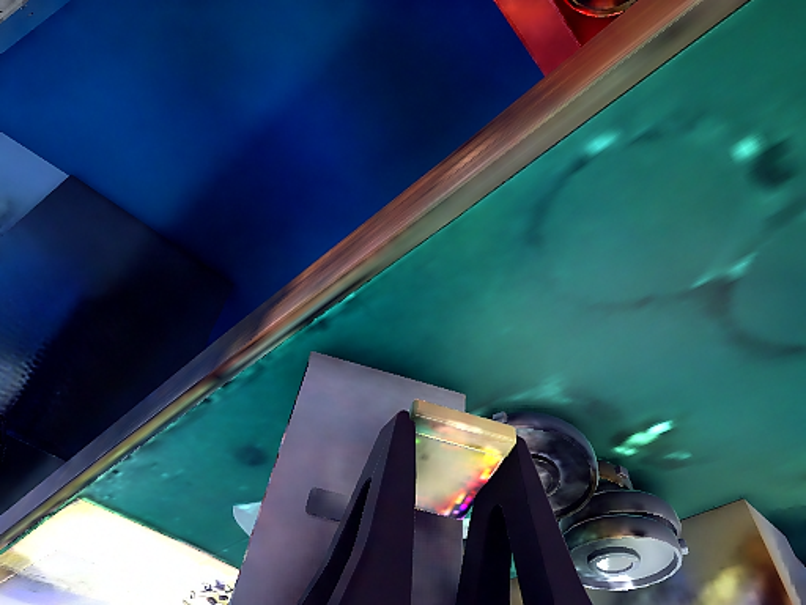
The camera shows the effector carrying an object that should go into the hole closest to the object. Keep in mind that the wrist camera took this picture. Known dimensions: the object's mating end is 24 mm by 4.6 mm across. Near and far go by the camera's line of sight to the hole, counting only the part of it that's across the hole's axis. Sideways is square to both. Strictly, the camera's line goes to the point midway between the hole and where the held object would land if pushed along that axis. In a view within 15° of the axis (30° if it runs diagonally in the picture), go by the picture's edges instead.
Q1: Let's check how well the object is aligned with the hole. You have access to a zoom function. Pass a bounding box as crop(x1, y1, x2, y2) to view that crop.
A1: crop(220, 235, 590, 605)
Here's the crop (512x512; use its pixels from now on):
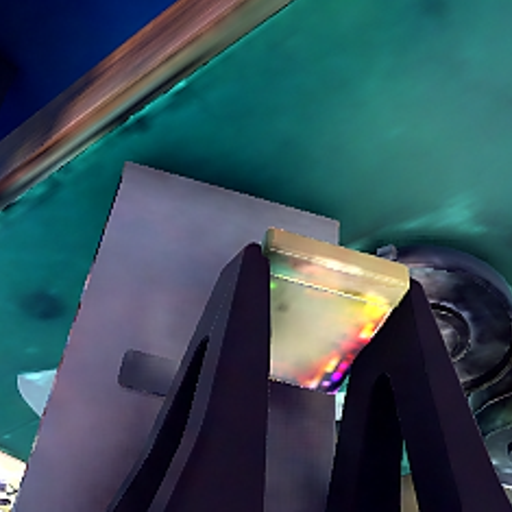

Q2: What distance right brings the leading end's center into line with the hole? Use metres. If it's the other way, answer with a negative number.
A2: -0.0124

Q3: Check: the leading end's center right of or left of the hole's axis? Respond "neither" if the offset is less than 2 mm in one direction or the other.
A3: Right

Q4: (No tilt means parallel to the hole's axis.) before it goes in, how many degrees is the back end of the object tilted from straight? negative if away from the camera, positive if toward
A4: -3°

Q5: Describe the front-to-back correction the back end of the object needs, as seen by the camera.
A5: Leaning toward the camera

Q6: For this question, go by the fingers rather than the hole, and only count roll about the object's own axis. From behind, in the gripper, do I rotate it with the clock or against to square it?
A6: against

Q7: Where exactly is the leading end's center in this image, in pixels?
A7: (274, 370)

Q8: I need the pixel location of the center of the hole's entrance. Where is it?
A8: (190, 383)

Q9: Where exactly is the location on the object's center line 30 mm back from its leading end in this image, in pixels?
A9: (332, 267)

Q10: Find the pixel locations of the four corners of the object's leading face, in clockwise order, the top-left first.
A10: (212, 343), (335, 375), (335, 398), (209, 365)

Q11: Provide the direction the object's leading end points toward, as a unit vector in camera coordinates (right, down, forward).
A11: [-0.29, 0.76, 0.58]

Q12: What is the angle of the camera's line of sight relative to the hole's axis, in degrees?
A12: 30°

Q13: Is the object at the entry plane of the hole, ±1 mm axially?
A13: No

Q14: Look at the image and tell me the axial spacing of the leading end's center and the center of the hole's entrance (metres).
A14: 0.0116 m

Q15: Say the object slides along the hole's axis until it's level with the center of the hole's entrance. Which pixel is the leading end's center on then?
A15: (255, 400)
